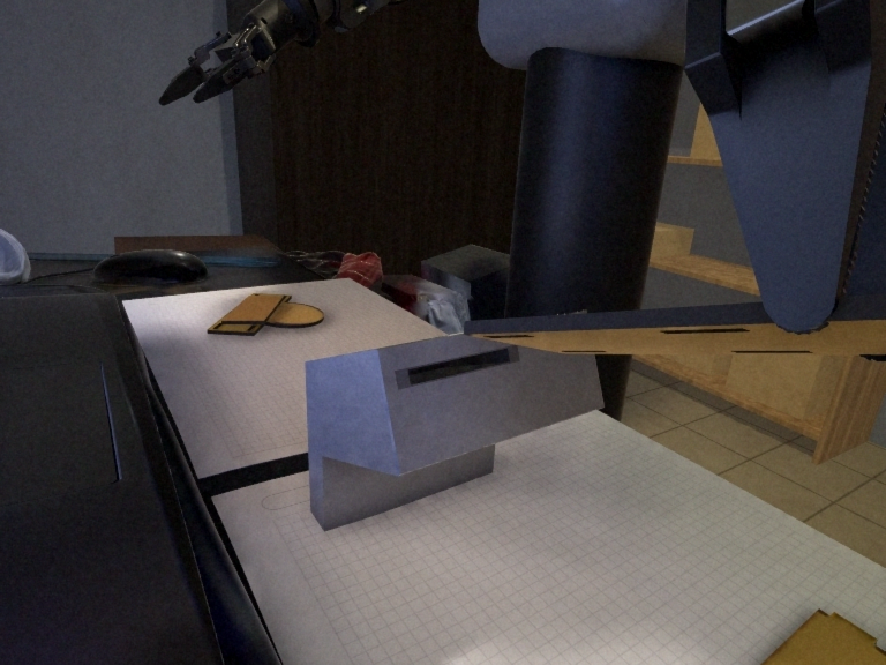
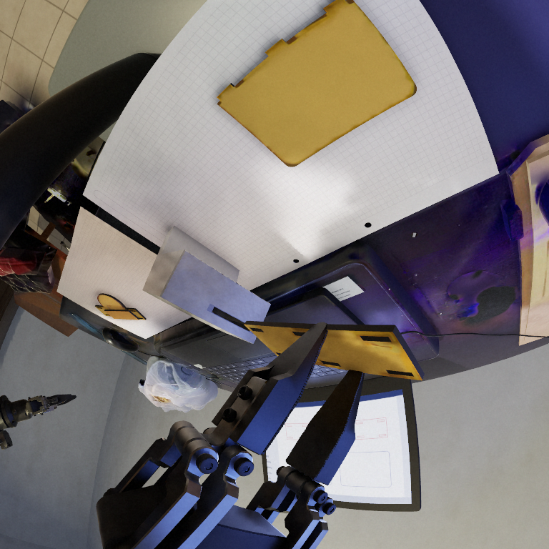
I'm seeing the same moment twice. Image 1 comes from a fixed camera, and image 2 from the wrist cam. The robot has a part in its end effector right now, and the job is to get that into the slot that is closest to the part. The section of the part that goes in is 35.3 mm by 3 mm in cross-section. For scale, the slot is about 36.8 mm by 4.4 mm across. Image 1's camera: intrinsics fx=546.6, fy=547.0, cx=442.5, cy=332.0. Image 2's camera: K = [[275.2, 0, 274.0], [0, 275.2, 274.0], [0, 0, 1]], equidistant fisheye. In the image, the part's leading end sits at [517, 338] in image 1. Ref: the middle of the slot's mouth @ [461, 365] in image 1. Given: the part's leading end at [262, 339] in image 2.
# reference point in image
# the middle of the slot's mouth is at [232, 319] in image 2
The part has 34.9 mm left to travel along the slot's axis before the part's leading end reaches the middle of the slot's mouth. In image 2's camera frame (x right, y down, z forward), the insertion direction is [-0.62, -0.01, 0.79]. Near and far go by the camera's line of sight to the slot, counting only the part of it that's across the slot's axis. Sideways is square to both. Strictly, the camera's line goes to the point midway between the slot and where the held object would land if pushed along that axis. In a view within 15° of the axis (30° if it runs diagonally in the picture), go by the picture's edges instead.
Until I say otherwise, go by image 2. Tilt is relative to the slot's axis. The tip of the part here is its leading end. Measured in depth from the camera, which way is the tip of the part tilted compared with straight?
Away from the camera
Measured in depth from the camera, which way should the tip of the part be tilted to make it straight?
Toward the camera
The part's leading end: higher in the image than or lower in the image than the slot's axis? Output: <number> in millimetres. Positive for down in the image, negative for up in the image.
7
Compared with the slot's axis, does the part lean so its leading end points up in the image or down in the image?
down
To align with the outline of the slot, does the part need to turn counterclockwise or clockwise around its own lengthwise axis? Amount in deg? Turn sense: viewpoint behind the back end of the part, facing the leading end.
17 deg counterclockwise
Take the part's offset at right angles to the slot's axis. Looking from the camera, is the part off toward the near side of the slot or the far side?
Far side
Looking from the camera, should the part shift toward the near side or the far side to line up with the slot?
Near side
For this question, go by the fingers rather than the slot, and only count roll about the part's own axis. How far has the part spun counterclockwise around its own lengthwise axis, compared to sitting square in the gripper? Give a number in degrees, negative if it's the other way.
-1
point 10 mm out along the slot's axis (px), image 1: [481, 363]
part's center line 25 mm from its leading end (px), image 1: [606, 336]
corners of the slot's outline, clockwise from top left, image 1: [407, 369], [507, 348], [510, 361], [410, 385]
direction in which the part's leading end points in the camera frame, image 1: [-0.62, 0.03, 0.78]
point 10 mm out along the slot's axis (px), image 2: [239, 321]
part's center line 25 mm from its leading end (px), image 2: [286, 343]
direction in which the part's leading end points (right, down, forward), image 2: [-0.58, 0.11, 0.81]
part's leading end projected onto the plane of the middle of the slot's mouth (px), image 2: [235, 330]
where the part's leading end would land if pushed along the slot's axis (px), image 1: [441, 349]
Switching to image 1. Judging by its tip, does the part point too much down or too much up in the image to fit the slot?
up
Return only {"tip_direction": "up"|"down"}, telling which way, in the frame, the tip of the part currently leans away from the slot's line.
{"tip_direction": "up"}
